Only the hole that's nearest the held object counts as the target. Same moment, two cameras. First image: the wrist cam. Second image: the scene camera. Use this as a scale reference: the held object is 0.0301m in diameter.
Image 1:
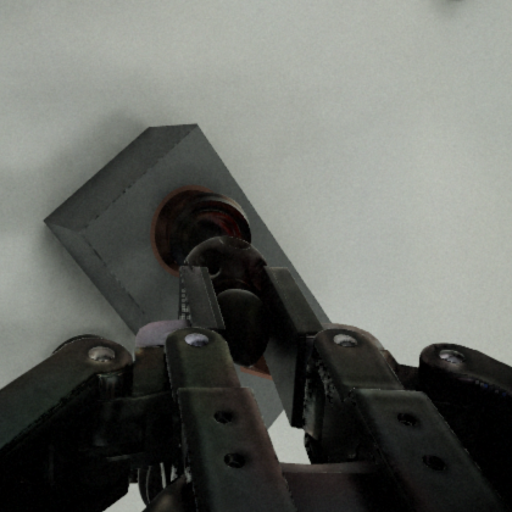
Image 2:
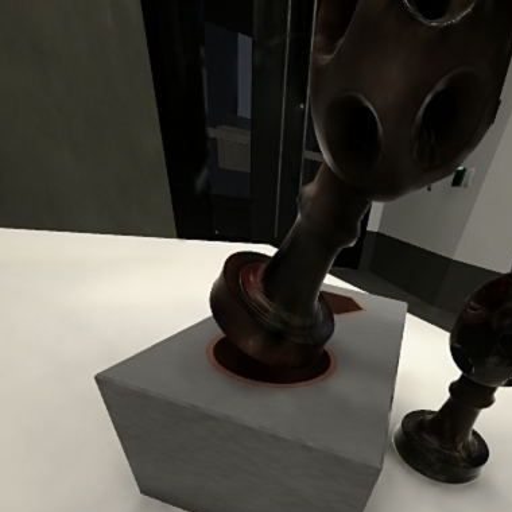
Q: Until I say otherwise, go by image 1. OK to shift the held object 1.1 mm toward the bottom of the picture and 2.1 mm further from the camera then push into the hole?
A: No. That move goes the wrong way. Swing the held object's tail end 16° toward the top of the picture and 22° further from the camera, pivoting on its leading end. Shift the held object 1.1 mm toward the bottom of the picture and 2.1 mm nearer to the camera. Then guide it straight in.

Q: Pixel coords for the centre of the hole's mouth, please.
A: [191, 231]

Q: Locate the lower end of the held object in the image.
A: [207, 232]

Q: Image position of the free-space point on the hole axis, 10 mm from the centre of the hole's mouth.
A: [206, 235]

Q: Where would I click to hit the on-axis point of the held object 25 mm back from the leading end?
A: [216, 256]

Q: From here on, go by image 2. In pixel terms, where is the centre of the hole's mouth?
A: [274, 352]

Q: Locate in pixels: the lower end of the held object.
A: [269, 324]

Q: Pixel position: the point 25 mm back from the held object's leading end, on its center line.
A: [321, 228]

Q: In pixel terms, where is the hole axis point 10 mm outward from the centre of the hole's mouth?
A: [276, 314]

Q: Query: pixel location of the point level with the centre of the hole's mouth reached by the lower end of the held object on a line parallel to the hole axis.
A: [268, 349]

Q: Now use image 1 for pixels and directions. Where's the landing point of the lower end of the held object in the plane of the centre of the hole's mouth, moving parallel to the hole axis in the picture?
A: [197, 229]

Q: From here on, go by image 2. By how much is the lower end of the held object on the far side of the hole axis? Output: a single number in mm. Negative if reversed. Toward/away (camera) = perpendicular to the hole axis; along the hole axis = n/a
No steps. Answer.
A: 1.7

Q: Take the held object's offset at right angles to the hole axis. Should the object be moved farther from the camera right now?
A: No

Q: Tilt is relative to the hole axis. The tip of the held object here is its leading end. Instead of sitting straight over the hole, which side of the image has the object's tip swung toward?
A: Left
